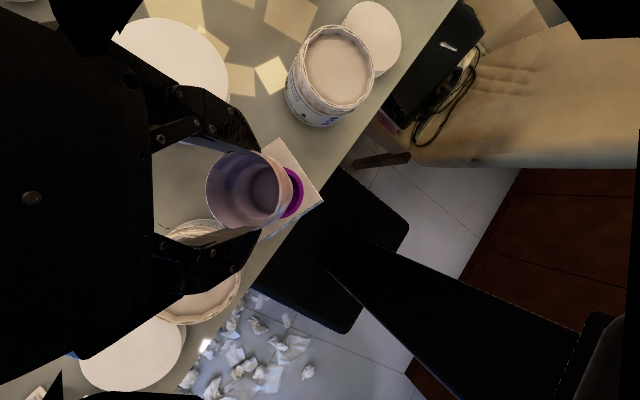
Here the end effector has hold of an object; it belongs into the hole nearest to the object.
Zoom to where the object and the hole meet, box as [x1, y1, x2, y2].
[220, 150, 320, 250]
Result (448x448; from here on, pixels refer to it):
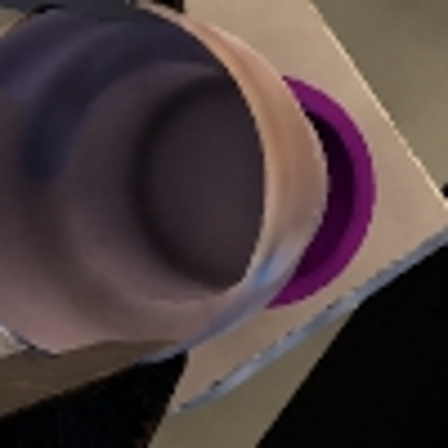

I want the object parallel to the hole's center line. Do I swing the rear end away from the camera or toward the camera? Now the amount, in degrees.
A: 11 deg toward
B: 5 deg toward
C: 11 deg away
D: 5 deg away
B

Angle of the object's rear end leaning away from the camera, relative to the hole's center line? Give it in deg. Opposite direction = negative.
5

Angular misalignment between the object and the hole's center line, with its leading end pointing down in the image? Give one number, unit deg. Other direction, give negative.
-8

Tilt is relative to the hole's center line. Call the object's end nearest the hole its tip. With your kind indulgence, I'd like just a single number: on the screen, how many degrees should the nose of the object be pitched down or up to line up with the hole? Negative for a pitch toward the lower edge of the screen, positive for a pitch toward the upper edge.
-8°
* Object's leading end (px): (231, 181)
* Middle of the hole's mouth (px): (257, 190)
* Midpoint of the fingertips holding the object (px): (139, 182)
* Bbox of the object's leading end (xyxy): [137, 79, 328, 283]
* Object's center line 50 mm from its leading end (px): (114, 183)
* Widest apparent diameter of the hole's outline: 197 px
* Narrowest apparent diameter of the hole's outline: 192 px
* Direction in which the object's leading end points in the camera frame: [0.20, -0.05, 0.98]

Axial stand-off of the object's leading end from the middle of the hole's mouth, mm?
Can't tell exactly at this size: roughly 0 to 27 mm. A closer look would settle it.
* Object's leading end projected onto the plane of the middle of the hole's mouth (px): (256, 190)
